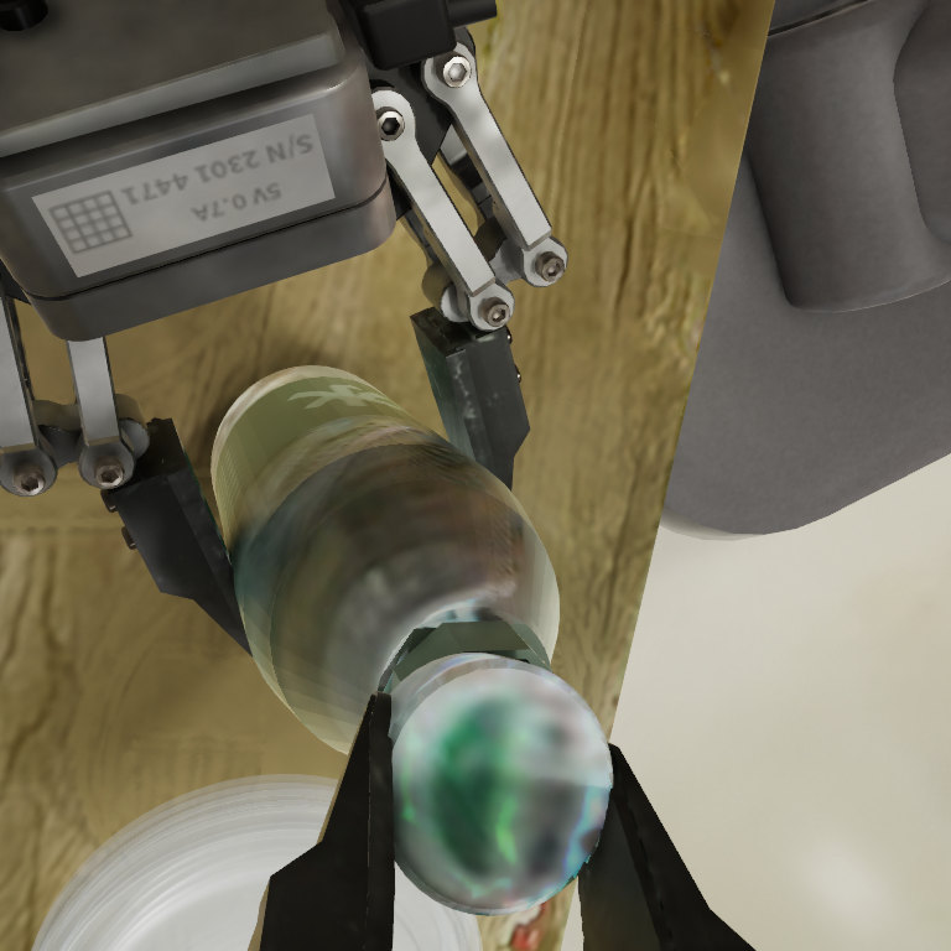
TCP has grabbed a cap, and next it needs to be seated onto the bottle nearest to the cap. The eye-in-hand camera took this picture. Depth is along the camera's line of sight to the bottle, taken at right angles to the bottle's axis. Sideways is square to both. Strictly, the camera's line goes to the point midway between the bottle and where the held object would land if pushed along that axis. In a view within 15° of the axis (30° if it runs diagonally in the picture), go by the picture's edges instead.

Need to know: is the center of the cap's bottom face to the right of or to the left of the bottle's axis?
left
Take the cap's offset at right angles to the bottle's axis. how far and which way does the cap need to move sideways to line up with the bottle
4.8 mm right
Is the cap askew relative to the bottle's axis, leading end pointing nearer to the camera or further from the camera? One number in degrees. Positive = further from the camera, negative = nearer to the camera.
17.3
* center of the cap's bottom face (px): [472, 767]
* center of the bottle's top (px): [490, 729]
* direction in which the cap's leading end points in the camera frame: [-0.24, 0.08, 0.97]
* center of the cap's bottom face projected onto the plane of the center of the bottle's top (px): [460, 747]
